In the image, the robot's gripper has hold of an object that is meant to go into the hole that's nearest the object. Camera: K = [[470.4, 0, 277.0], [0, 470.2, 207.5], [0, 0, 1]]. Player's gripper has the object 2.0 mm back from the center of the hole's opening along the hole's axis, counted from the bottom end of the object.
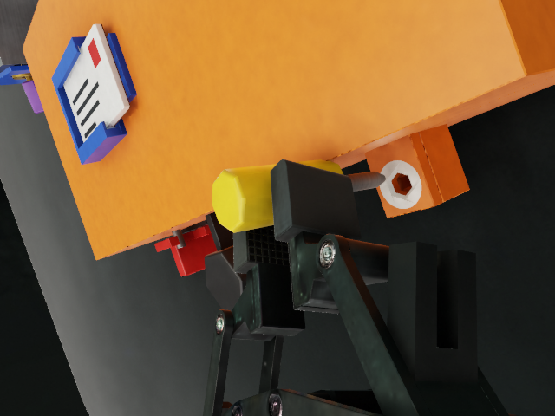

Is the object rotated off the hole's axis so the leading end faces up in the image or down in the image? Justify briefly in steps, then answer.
Leading end at [383, 178]
50 mm back along its center line: [246, 198]
If it were straight, that would be at [256, 224]
The difference has a component of 27.7 px up in the image
At about 4.16 px/mm, that's 27.7 / 4.16 = 6.7 mm
Its back end leans asin(6.7 / 50) = 8° that way, so its leading end points down in the image
=> Down
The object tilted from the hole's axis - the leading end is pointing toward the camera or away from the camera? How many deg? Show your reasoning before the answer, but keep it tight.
If it were straight, the object would be seen about 39° from end-on
It's seen about 40° from end-on
Its back end leans 40 - 39 = 1° away from the camera, so its leading end points toward the camera
=> Toward, 1°
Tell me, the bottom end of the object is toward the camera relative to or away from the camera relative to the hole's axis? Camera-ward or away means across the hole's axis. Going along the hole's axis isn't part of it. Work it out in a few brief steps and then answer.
Leading end at [383, 178], hole at [399, 185]
Gap along the axis ≈ 2.0 mm
Pushed straight in, it lands at [387, 176]
Its miss has a component of 8.7 px away from the camera
Scale that way ≈ 2.69 px/mm
Offset = 8.7 / 2.69 = 3.2 mm
=> Away
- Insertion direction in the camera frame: [0.74, -0.26, 0.62]
